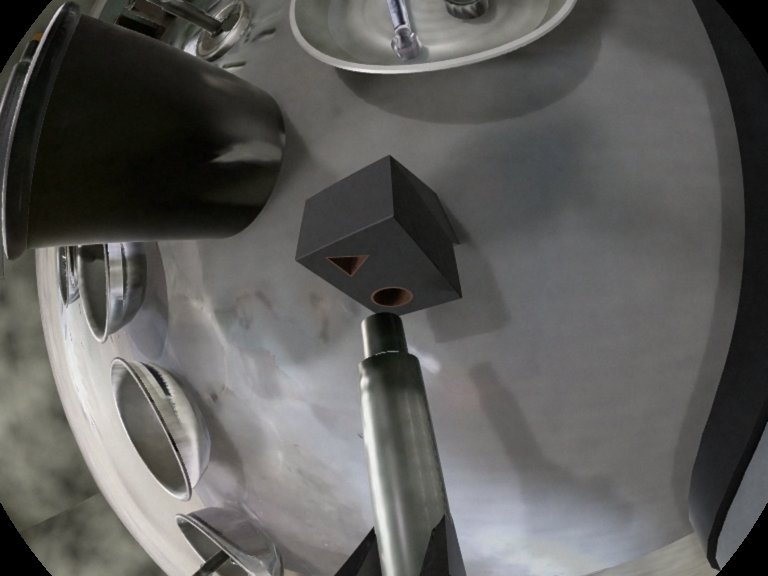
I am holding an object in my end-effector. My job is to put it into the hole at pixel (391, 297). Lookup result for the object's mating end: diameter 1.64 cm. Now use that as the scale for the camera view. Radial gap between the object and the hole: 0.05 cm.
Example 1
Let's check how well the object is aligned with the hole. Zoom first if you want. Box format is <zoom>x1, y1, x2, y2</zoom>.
<zoom>230, 230, 510, 510</zoom>
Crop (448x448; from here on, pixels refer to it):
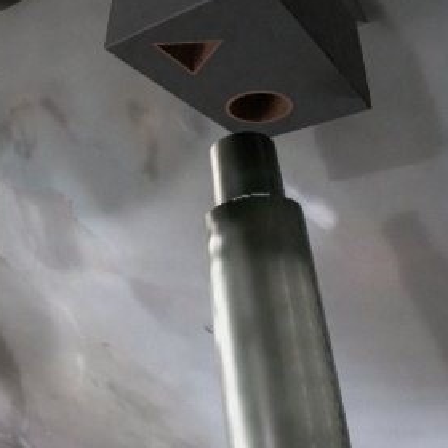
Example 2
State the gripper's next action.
Swing the object's tail end 6° to the left and 11° further from the camera, pivoting on its leading end. Move the object 4.7 mm to the right and 12.3 mm further from the camera. Then slide it straight in.
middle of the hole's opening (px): (259, 107)
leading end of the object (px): (242, 151)
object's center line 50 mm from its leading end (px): (274, 353)
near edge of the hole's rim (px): (258, 92)
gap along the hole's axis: 18.8 mm
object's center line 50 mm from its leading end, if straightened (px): (248, 359)
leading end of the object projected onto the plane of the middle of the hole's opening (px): (241, 86)
